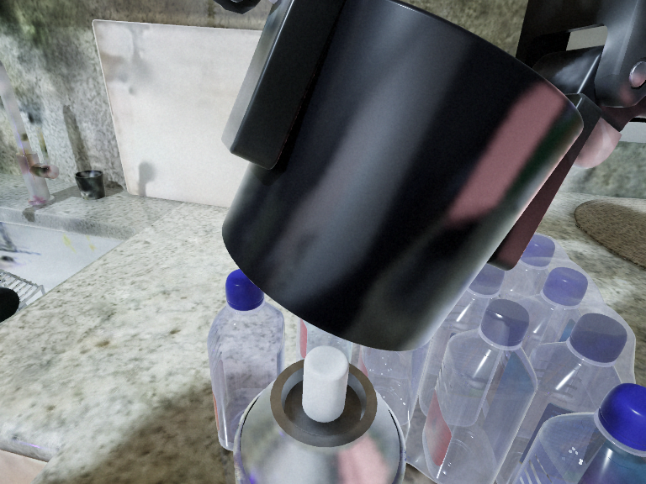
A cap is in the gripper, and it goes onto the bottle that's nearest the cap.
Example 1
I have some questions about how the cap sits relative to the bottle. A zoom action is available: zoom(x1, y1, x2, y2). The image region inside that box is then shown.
zoom(180, 20, 540, 380)
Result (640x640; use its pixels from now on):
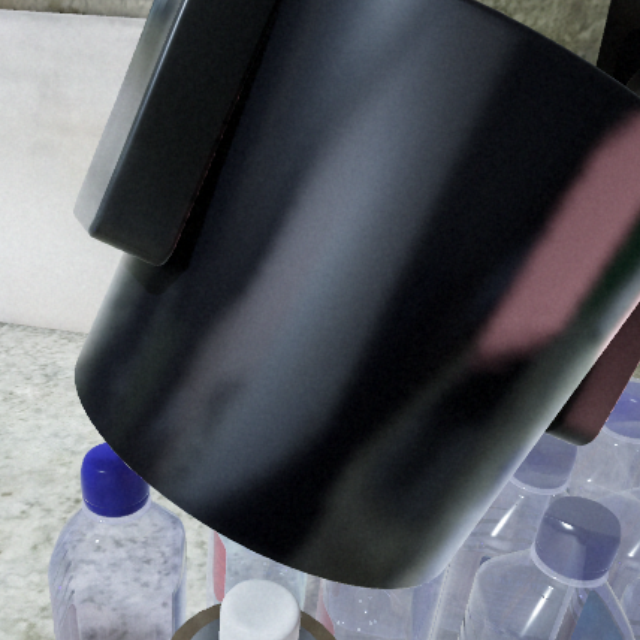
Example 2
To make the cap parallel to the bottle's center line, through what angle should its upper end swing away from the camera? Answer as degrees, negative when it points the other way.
-8
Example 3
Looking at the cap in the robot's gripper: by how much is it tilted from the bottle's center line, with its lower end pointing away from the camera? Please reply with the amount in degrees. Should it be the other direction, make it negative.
-8
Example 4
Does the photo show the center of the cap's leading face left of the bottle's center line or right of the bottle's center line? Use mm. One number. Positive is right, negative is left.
-0.5
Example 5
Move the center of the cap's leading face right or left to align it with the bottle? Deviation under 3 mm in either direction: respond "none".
none
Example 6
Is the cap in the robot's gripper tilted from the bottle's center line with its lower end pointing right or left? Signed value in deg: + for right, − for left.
-23
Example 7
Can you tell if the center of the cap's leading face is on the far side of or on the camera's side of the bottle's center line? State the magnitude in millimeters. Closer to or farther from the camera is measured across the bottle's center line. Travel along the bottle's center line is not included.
Far side, 0.1 mm
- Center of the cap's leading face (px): (269, 440)
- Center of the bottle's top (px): (260, 604)
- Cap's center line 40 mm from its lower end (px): (439, 141)
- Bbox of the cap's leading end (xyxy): [73, 336, 447, 590]
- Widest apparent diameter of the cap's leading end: 422 px
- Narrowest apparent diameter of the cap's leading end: 165 px
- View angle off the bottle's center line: 44°
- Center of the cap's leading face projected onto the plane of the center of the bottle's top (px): (257, 603)
